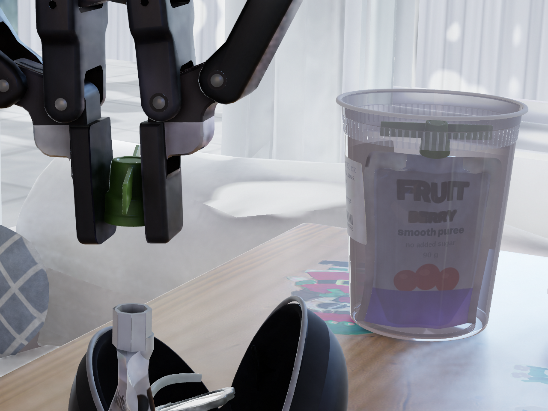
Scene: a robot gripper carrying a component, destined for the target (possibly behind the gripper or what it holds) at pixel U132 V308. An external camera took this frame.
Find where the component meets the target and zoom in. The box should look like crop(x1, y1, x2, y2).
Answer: crop(30, 120, 290, 380)
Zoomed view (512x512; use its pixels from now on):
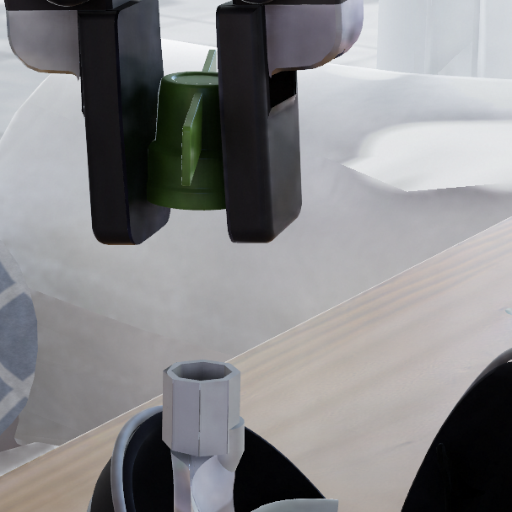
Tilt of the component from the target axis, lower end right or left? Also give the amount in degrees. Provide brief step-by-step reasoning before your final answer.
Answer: Lower end at (199,198)
20 mm back along its center line: (202,77)
If it were straight, that would be at (201,77)
The difference has a component of 1.0 px right
At about 6.29 px/mm, that's 1.0 / 6.29 = 0.2 mm
Its top leans asin(0.2 / 20) = 1° that way, so its lower end points left
Answer: left, 1 degree
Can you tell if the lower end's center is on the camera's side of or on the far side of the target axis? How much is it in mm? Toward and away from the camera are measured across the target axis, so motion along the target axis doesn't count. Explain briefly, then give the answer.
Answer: Lower end at (199,198), target at (201,371)
Gap along the axis ≈ 28.3 mm
Pushed straight on, it lands at (197,365)
Its miss has a component of 5.5 px away from the camera
Scale that way ≈ 1.86 px/mm
Offset = 5.5 / 1.86 = 3.0 mm
Answer: far side, 3.0 mm
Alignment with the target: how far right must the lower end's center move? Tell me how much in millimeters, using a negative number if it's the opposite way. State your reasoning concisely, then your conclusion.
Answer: Lower end at (199,198), target at (201,371)
Gap along the axis ≈ 28.3 mm
Pushed straight on, it lands at (197,365)
Its miss has a component of 4.0 px left
Scale that way ≈ 6.14 px/mm
Offset = 4.0 / 6.14 = 0.7 mm
Answer: 0.7
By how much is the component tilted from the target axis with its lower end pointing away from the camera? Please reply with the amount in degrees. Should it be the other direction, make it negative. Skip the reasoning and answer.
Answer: 1
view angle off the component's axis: 75 degrees
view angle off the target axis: 72 degrees
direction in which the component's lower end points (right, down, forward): [-0.05, 0.97, 0.24]
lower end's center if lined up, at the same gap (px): (203,202)
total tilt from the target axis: 1 degree
